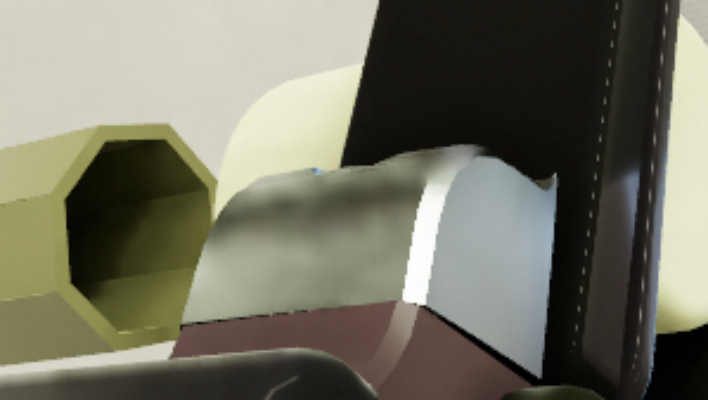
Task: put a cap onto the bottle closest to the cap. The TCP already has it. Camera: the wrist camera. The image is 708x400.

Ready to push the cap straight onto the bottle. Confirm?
No. Tilt the cap's back end 3 degrees towards the camera, pivoting on its leading end. Move the cap 1.8 mm up in the image and 2.3 mm towards the camera. Then slide it straight on.
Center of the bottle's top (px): (144, 233)
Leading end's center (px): (311, 225)
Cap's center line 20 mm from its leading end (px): (511, 188)
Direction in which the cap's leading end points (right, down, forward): [-0.86, 0.25, 0.45]
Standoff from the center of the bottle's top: 17.6 mm
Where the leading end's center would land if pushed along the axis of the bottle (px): (165, 250)
